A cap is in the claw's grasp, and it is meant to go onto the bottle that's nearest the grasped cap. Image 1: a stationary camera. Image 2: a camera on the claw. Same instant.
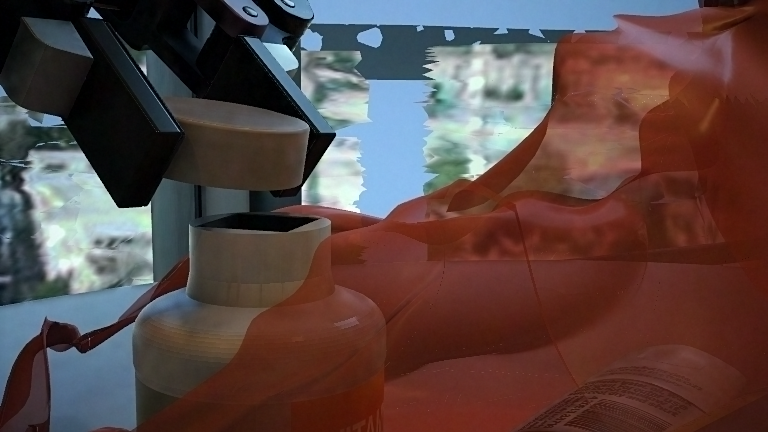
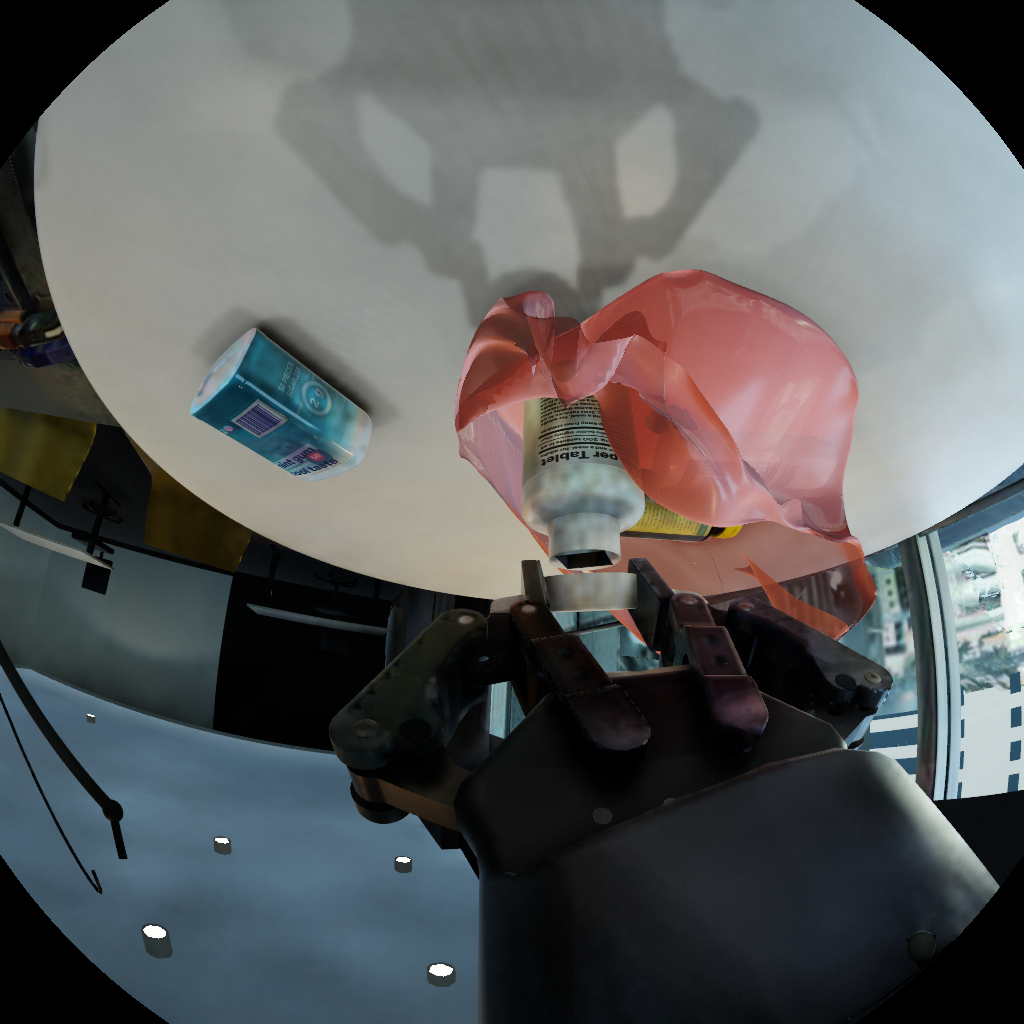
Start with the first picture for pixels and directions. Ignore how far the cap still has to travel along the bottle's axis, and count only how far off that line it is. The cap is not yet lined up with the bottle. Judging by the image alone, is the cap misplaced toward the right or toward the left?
Toward the left
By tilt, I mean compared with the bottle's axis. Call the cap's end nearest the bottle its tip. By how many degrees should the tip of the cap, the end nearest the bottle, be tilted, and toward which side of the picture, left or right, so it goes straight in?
8° to the right
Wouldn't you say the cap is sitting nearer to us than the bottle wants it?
No
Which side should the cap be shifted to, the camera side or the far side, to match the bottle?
The camera side, 8.2 mm.
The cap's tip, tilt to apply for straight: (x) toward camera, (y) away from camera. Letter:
x
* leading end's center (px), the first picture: (215, 168)
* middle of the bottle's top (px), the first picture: (260, 221)
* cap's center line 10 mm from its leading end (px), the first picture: (220, 124)
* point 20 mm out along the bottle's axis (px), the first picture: (260, 130)
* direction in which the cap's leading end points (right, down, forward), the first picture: [-0.16, 0.96, 0.22]
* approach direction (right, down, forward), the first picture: [-0.01, 0.99, 0.15]
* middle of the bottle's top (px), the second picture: (584, 560)
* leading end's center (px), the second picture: (586, 577)
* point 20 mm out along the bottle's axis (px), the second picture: (586, 606)
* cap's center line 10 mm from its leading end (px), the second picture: (587, 603)
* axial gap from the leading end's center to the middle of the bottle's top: 11.0 mm
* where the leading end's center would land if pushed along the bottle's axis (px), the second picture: (585, 551)
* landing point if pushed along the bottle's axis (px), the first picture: (216, 216)
